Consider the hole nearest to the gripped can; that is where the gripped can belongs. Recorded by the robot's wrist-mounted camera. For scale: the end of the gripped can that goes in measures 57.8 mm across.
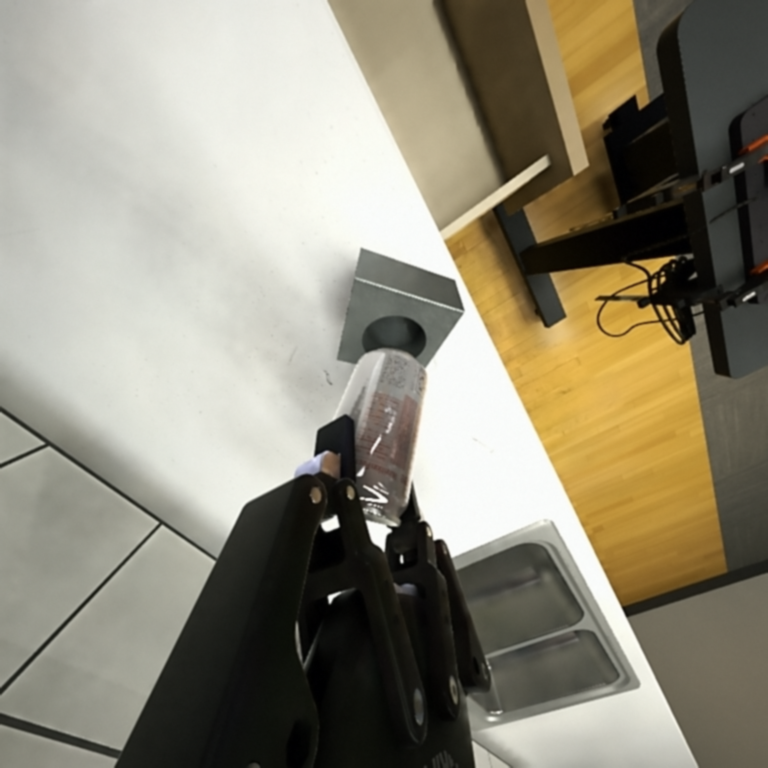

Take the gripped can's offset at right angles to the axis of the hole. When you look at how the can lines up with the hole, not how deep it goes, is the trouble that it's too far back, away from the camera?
No

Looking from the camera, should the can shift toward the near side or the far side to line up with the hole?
Far side

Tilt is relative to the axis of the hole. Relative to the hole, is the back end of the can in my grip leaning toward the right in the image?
No
